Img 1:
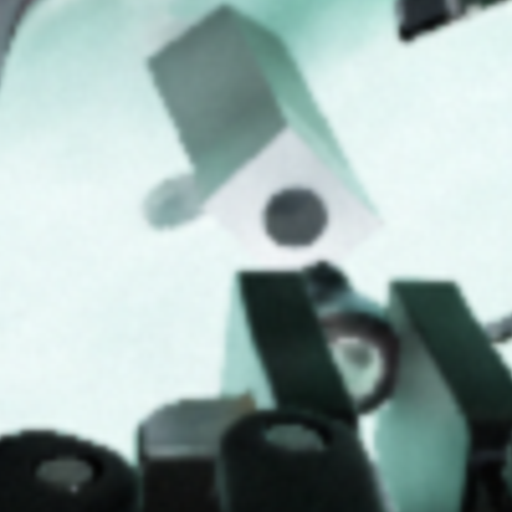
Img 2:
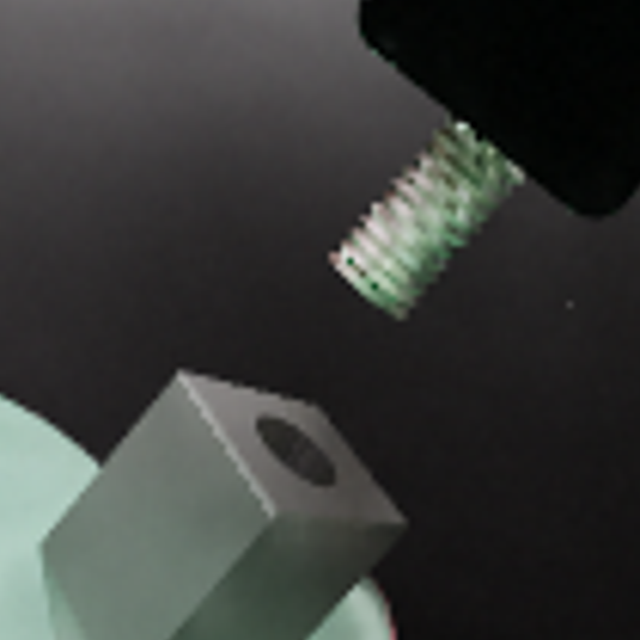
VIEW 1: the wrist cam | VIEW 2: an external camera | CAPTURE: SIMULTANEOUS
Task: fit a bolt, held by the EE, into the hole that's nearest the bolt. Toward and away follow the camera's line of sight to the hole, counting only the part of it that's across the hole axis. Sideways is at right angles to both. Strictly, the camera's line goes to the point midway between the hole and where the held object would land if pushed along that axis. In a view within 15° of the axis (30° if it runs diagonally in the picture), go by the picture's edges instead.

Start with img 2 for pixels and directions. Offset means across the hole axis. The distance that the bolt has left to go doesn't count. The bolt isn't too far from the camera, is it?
No, it isn't.
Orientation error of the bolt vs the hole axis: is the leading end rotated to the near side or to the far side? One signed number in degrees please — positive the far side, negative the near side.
-1
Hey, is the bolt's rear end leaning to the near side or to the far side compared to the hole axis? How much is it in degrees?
far side, 1°
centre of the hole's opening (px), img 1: (295, 217)
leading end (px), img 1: (320, 291)
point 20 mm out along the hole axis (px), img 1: (316, 270)
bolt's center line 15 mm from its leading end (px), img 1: (338, 337)
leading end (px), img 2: (368, 284)
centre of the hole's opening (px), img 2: (297, 450)
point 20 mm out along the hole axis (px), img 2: (455, 264)
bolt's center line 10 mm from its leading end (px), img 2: (453, 185)
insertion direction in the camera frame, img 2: [-0.64, 0.75, 0.16]
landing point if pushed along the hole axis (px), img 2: (250, 425)
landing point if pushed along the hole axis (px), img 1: (304, 251)
